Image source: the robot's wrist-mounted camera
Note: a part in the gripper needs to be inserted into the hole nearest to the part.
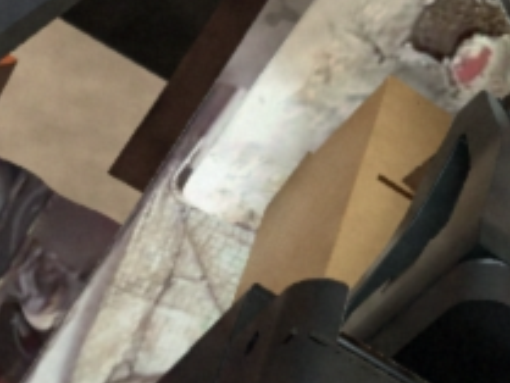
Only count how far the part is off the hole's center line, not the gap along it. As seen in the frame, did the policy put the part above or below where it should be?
Below

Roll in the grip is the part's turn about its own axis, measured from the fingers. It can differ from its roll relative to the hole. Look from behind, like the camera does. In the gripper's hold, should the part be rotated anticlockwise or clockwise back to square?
It should be rotated anticlockwise by 9.6 degrees.

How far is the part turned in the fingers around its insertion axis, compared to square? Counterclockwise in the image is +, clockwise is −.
-9.6°

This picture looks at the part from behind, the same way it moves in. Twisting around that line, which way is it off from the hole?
Clockwise.

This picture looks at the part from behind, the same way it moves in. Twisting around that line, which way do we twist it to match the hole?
Counterclockwise.

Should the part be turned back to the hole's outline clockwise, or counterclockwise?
counterclockwise
